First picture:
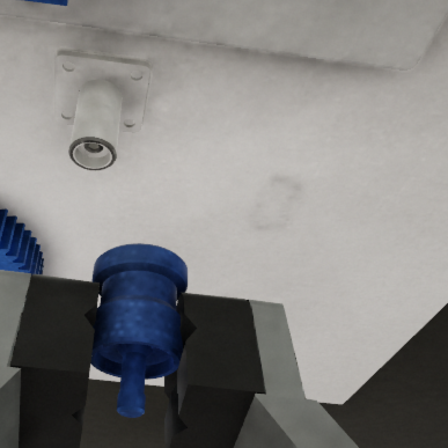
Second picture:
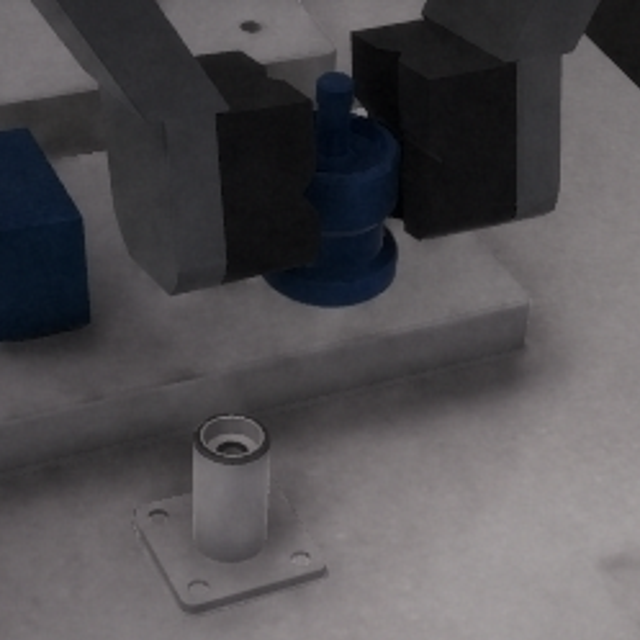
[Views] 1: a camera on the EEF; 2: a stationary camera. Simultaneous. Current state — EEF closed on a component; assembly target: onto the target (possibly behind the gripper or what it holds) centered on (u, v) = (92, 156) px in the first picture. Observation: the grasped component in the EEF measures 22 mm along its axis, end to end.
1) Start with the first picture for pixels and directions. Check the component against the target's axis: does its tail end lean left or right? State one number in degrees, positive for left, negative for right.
0.0

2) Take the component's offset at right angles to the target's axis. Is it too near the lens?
No

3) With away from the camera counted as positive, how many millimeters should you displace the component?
-1.3 mm

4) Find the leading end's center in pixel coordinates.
[140, 267]

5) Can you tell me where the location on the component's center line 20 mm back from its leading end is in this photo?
[132, 397]

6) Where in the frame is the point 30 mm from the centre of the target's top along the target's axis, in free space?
[69, 311]

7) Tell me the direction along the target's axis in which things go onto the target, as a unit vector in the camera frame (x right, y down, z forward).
[0.05, -0.75, 0.66]

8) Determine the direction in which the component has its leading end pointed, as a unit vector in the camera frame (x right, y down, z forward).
[0.05, -0.75, 0.66]

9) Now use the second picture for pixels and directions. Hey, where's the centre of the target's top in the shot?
[232, 435]

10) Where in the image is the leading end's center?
[327, 268]

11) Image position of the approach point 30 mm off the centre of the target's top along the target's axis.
[236, 205]

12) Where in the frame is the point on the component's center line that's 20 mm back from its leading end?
[336, 99]

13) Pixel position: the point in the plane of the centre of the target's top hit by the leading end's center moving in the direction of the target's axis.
[318, 421]

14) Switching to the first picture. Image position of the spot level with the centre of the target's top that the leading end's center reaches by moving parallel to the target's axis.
[147, 166]

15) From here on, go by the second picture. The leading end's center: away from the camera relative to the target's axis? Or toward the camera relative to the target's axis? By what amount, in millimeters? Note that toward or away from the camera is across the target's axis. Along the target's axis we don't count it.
Away, 3.1 mm

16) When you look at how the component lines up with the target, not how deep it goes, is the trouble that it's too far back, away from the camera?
Yes
